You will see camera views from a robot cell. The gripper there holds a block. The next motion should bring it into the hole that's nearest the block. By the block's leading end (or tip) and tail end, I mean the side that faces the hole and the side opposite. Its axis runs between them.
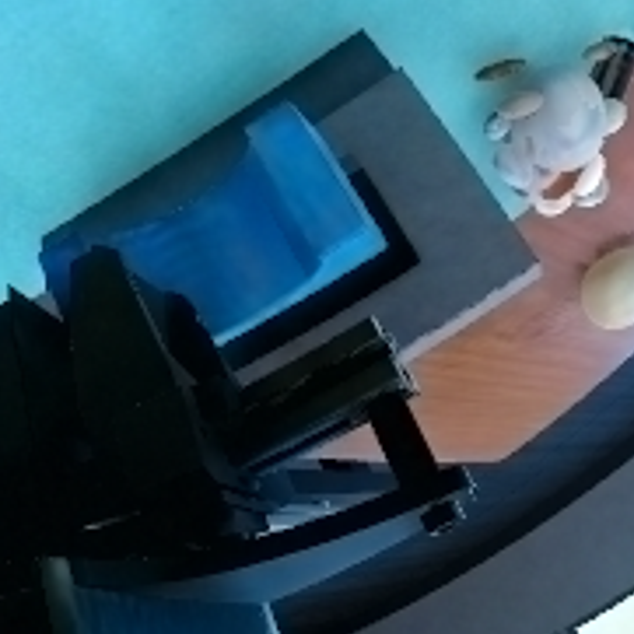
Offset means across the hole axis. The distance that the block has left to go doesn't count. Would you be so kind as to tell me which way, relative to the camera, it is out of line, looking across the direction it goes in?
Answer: Away from the camera

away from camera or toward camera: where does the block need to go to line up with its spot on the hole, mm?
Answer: toward camera, 5 mm

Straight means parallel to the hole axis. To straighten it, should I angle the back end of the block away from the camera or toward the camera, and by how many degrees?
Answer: Away from the camera, 7 degrees

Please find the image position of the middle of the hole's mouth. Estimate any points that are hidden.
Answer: (268, 277)

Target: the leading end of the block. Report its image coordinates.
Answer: (238, 261)

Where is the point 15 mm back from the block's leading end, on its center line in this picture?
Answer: (215, 253)

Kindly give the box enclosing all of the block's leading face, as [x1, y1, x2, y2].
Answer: [103, 136, 390, 380]

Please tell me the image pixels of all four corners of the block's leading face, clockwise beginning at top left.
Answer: (103, 268), (321, 136), (390, 246), (154, 380)

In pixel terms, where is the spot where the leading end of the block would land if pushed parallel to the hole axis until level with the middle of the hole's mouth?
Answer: (251, 268)

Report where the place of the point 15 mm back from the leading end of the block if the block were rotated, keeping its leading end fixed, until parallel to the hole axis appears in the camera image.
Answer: (210, 246)

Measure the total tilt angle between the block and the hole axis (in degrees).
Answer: 8
